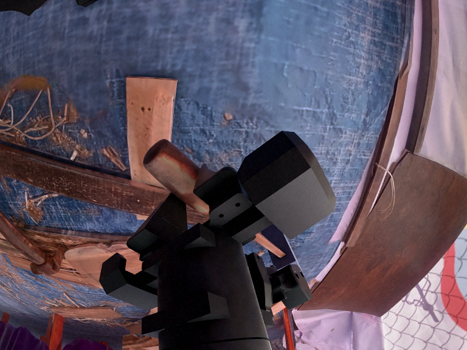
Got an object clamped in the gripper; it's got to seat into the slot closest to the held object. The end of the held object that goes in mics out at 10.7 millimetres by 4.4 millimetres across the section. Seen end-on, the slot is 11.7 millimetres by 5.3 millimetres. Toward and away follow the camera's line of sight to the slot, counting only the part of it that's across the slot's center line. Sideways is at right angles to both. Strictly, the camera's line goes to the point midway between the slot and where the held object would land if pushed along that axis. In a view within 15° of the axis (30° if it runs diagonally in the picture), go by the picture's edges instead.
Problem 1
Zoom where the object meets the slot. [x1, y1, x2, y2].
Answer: [230, 210, 330, 310]
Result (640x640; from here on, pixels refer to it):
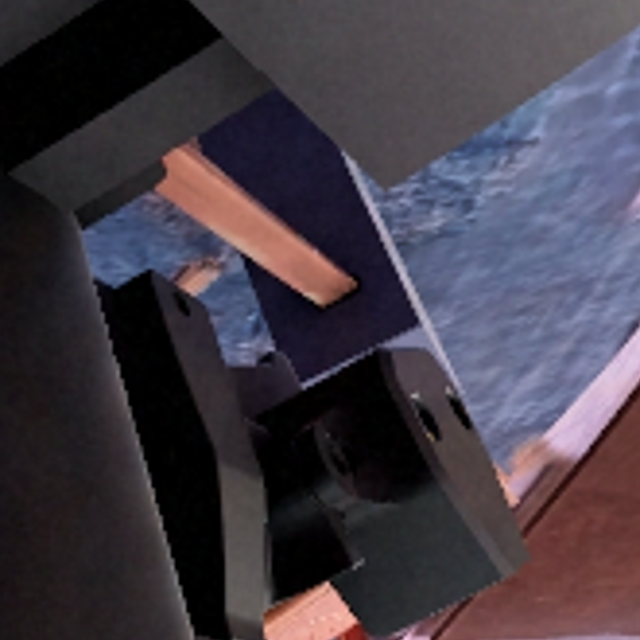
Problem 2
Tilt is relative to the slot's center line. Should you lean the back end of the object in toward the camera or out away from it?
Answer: away
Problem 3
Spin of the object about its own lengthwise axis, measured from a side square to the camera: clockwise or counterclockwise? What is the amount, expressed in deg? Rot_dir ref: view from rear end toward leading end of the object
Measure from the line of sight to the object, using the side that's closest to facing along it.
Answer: clockwise, 24°
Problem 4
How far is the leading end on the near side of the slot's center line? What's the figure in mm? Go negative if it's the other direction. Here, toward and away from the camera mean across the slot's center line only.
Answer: 2
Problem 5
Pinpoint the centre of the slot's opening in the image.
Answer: [337, 292]
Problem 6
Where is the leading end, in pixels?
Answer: [340, 295]
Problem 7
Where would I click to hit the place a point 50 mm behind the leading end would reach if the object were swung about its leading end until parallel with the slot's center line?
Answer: [274, 195]
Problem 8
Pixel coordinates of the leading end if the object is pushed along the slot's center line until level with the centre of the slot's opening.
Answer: [342, 298]
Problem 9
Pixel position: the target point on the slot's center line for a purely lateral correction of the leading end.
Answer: [335, 289]
